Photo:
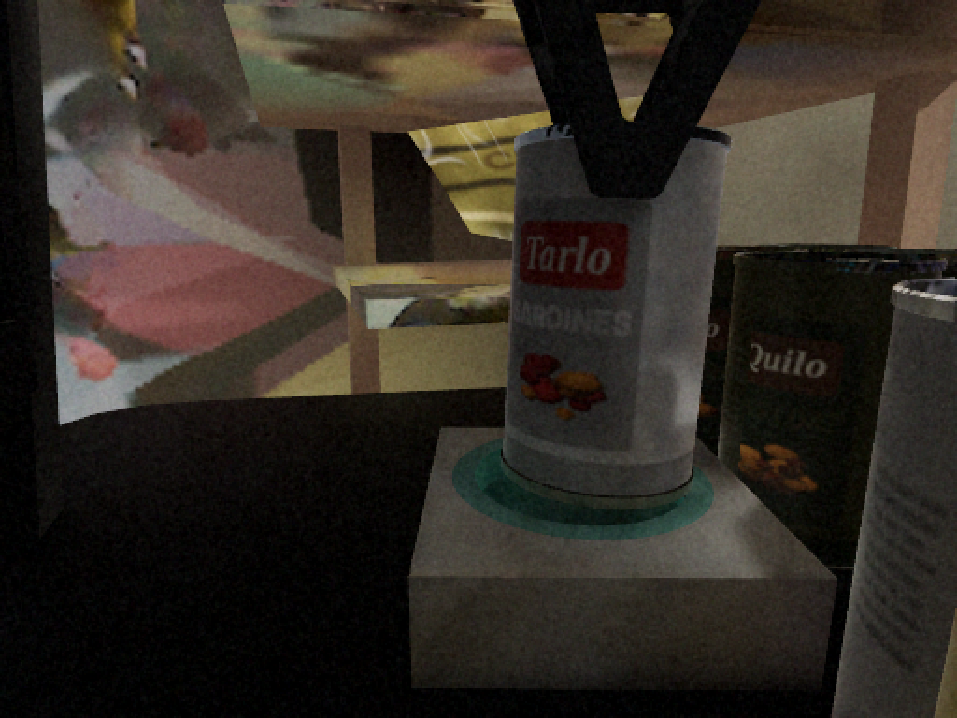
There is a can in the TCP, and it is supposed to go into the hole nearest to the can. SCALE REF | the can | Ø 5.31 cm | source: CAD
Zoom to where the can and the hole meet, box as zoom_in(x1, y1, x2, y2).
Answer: zoom_in(350, 100, 880, 630)
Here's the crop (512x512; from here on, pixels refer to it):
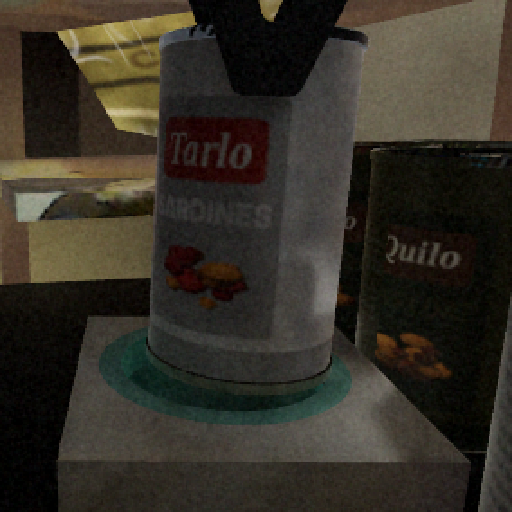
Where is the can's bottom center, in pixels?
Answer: [235, 354]
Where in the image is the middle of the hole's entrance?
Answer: [220, 361]
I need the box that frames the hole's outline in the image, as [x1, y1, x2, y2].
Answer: [121, 326, 325, 411]
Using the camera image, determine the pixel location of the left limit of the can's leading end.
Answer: [146, 345]
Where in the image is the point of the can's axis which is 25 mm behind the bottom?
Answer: [242, 272]
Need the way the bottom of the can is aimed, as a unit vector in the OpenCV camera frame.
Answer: [-0.03, 0.98, 0.20]
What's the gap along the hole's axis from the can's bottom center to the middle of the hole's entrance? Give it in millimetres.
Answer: 2.5 mm
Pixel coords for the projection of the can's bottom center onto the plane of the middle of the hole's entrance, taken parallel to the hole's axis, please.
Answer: [235, 362]
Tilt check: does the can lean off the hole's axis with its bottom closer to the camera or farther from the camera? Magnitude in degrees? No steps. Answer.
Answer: 1.6 degrees closer
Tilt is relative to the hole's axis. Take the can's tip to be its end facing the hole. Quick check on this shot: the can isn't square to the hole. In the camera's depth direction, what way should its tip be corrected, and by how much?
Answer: Away from the camera, 1.6°
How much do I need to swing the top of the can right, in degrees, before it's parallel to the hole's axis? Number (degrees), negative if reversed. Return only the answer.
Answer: -1.7
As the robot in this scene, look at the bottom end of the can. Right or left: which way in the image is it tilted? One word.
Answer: left
